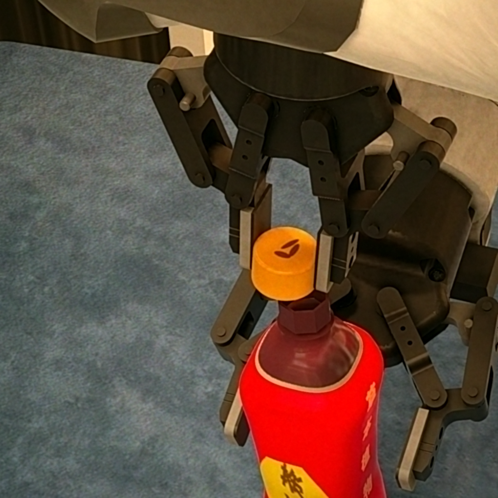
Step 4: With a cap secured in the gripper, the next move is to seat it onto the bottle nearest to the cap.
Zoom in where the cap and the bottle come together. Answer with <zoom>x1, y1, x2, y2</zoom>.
<zoom>210, 210, 360, 360</zoom>
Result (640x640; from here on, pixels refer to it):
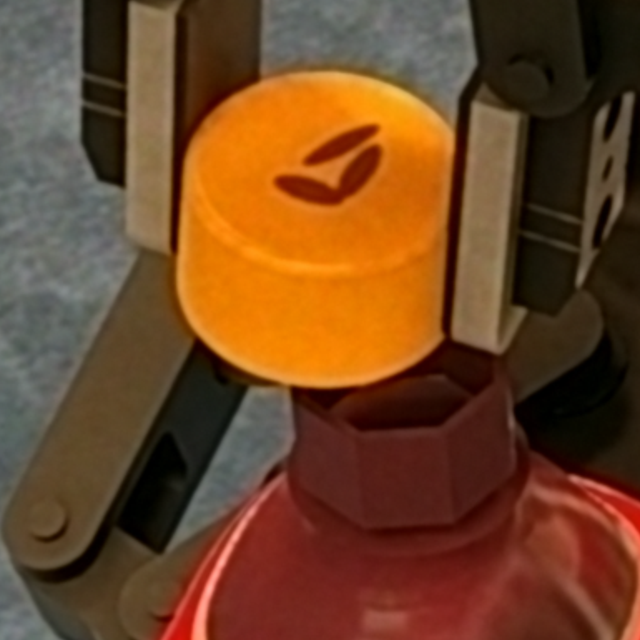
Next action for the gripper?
Tilt the cap's upper end 6.7° to the left, pivoting on its lower end. Shift the cap 7.5 mm to the right and 1.1 mm nearer to the camera. Then guide it straight on.
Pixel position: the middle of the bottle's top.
(397, 359)
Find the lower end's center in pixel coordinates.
(319, 284)
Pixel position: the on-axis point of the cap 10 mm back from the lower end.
(323, 219)
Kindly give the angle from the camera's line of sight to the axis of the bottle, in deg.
43.3°
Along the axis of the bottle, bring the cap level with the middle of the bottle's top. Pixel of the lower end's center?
(327, 359)
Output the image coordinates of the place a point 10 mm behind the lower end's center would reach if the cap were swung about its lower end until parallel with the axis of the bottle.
(312, 219)
